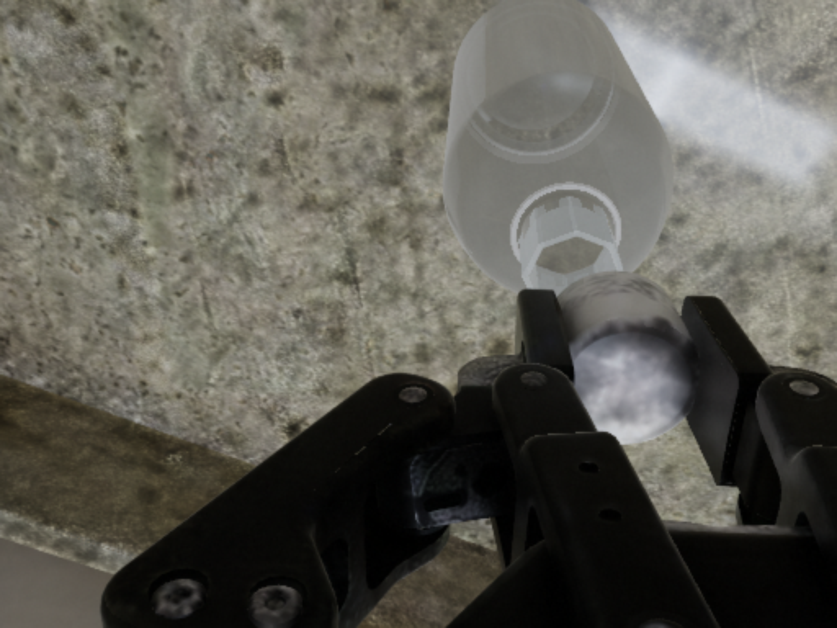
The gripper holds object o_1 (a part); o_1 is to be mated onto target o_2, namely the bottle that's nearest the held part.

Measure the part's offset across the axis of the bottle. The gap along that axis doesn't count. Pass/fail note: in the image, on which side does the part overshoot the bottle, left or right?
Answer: Right
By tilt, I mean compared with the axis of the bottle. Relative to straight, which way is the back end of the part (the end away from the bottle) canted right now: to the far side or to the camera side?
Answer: Camera side
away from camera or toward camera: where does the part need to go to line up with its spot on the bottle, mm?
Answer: toward camera, 5.1 mm
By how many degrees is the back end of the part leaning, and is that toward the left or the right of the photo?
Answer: 2°, toward the right.
